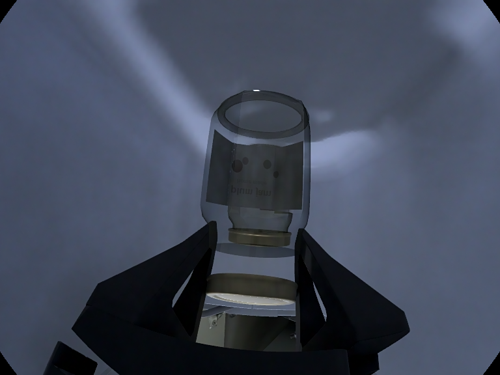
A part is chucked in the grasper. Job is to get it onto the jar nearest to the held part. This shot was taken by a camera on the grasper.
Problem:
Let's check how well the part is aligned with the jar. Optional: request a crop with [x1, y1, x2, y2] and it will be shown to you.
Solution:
[170, 210, 320, 360]
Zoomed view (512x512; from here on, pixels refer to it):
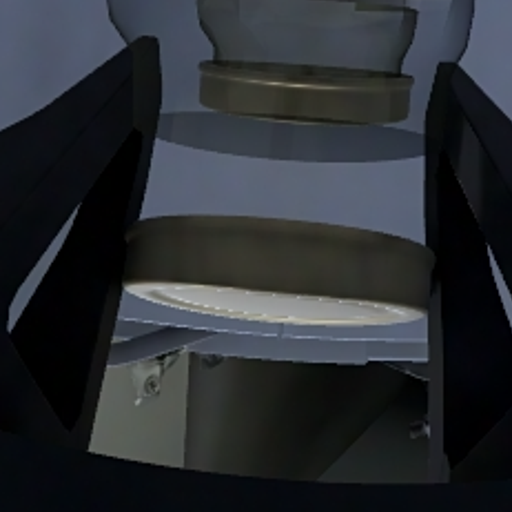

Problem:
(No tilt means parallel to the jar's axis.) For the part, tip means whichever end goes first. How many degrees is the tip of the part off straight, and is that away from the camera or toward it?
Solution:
28°, away from the camera

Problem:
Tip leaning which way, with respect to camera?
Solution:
Away from the camera.

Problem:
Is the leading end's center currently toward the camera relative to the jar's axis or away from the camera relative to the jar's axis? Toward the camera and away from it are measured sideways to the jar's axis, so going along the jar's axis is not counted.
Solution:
away

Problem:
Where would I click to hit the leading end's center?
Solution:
(279, 251)

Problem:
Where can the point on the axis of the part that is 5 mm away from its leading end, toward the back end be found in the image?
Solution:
(276, 282)

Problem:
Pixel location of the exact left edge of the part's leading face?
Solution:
(128, 233)

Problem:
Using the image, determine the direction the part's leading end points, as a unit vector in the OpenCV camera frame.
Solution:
[0.09, -0.79, 0.60]

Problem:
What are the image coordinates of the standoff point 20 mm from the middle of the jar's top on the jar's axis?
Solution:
(275, 273)

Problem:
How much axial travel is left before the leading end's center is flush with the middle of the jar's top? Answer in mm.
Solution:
21.2 mm

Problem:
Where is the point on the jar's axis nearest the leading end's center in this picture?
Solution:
(275, 281)

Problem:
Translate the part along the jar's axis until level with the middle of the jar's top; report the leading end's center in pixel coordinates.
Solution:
(290, 120)

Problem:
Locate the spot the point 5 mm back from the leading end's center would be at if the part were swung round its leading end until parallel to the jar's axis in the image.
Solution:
(277, 280)

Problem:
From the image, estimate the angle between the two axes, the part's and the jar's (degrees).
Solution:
28
